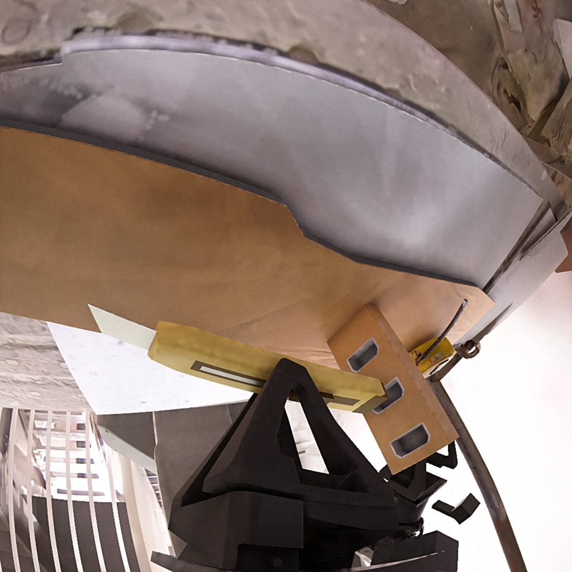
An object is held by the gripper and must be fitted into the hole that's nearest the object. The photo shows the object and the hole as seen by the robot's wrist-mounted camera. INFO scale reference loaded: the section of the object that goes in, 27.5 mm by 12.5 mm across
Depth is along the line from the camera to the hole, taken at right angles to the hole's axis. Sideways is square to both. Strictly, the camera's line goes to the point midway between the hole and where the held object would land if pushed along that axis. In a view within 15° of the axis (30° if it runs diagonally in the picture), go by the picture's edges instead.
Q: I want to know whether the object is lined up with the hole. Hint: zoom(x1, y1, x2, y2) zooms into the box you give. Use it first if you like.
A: zoom(280, 330, 430, 480)
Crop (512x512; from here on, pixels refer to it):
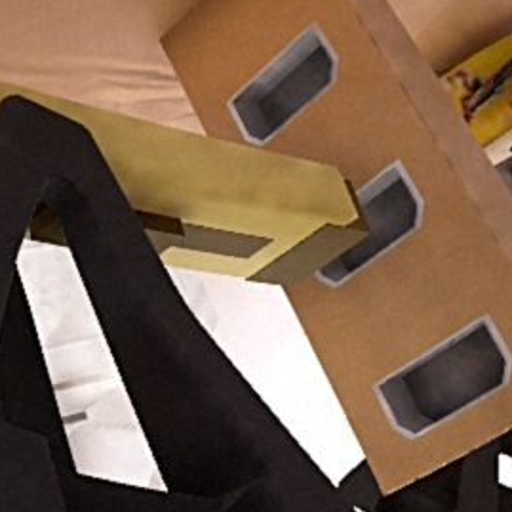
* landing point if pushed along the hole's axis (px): (359, 229)
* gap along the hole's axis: 15 mm

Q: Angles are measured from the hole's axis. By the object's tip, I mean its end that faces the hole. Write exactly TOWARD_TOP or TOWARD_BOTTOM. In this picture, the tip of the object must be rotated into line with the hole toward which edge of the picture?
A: TOWARD_TOP

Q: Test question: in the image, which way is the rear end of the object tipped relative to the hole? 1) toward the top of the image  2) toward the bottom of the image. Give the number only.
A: 1
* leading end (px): (321, 234)
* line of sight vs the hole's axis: 31.4 deg

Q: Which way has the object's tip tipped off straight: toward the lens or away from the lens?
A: Toward the lens, by 4.0°.

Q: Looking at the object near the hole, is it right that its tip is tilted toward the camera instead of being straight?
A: Yes
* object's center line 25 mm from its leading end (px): (239, 219)
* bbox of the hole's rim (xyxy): [305, 166, 417, 281]
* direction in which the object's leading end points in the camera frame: [0.81, 0.37, 0.45]
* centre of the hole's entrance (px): (361, 228)
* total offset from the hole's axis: 1 mm
